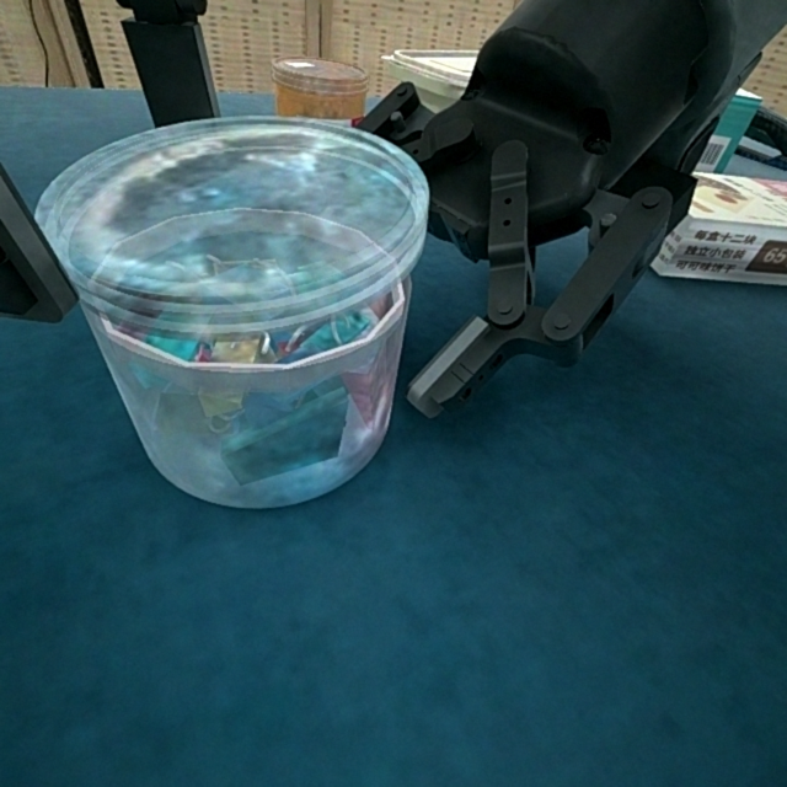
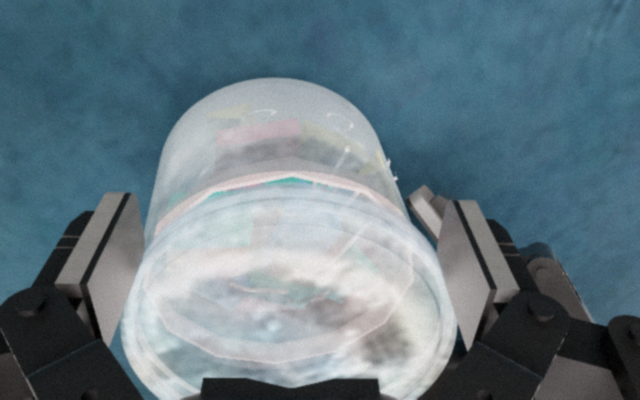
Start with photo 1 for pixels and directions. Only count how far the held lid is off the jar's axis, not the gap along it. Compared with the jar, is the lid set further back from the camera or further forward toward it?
Further back
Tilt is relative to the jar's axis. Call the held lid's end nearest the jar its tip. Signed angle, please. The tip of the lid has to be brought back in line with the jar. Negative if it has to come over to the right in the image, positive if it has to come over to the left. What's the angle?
6°
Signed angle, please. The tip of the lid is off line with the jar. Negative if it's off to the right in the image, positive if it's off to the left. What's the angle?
-6°
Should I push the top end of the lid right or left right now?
Right
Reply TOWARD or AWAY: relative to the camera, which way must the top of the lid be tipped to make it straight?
AWAY
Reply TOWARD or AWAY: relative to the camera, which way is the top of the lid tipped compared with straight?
TOWARD
